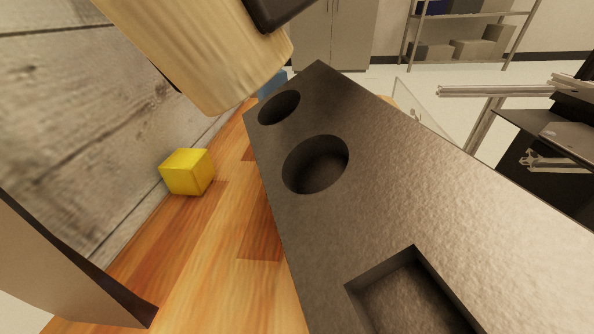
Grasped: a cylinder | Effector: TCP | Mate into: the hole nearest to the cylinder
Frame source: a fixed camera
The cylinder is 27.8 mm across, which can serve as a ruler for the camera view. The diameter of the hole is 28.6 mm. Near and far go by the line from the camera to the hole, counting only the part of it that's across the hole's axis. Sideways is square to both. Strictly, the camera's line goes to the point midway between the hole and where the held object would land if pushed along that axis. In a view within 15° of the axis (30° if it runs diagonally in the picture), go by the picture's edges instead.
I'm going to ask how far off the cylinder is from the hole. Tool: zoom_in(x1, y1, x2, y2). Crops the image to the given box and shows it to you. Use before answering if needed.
zoom_in(160, 0, 460, 300)
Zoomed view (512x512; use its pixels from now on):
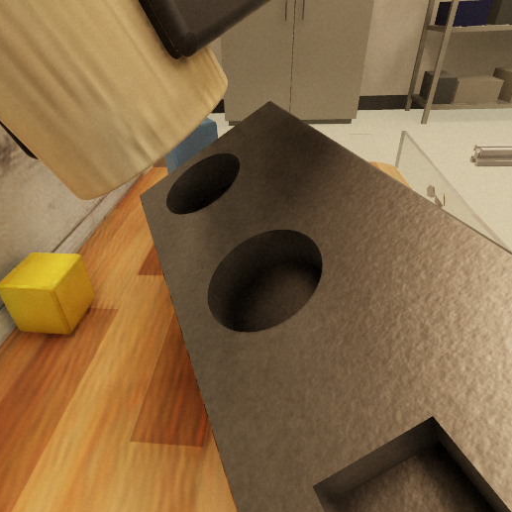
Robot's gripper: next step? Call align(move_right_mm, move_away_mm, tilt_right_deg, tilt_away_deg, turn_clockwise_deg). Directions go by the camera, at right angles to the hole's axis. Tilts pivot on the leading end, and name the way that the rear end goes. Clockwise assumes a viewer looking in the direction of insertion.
align(1.4, 2.5, 1, -8, 0)
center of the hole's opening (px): [261, 276]
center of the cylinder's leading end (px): [150, 138]
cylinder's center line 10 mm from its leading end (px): [101, 73]
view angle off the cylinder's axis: 79°
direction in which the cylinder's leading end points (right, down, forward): [0.52, 0.63, 0.58]
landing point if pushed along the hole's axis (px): [260, 286]
